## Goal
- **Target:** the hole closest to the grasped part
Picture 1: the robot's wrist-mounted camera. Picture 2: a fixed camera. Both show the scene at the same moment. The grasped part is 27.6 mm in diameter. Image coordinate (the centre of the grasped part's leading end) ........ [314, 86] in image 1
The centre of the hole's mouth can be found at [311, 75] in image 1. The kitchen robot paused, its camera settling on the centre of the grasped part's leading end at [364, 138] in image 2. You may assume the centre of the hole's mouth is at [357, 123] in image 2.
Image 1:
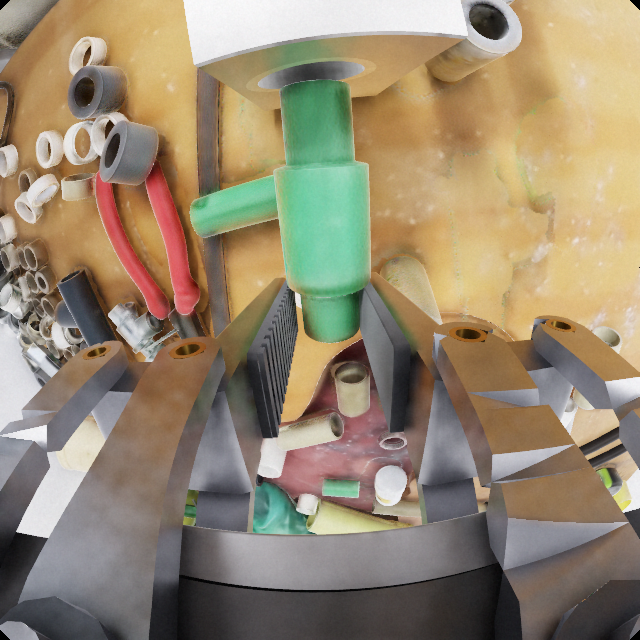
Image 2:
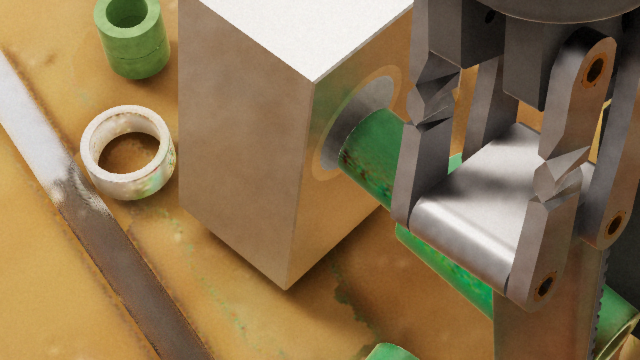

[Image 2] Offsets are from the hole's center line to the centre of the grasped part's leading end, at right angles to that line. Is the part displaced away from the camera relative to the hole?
Yes
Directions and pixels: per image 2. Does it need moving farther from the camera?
No.
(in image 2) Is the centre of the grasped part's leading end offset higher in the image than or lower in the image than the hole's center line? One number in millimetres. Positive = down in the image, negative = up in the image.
+2.1
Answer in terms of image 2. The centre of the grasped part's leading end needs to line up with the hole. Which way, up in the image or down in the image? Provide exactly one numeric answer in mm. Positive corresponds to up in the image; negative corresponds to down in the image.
+2.1
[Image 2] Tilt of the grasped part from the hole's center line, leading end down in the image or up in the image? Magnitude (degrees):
up, 4°
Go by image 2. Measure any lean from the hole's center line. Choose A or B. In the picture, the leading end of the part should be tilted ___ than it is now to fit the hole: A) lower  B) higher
A
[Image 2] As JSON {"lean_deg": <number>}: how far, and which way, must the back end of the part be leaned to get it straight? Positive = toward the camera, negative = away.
{"lean_deg": -4}
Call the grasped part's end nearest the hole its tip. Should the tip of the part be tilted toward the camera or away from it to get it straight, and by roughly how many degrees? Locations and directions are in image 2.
Toward the camera, 4°
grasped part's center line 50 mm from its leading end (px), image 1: [326, 247]
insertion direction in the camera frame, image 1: [-0.16, -0.83, -0.53]
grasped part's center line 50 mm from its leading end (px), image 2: [512, 262]
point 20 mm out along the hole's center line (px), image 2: [419, 168]
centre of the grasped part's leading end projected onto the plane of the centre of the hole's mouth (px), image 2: [356, 133]
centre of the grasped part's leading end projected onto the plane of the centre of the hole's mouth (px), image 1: [313, 78]
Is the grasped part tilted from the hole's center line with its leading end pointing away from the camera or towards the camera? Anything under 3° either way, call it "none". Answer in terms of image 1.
none
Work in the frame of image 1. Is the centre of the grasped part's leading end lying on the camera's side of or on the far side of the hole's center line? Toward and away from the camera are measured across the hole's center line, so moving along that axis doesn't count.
far side
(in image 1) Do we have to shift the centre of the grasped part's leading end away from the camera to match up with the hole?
no
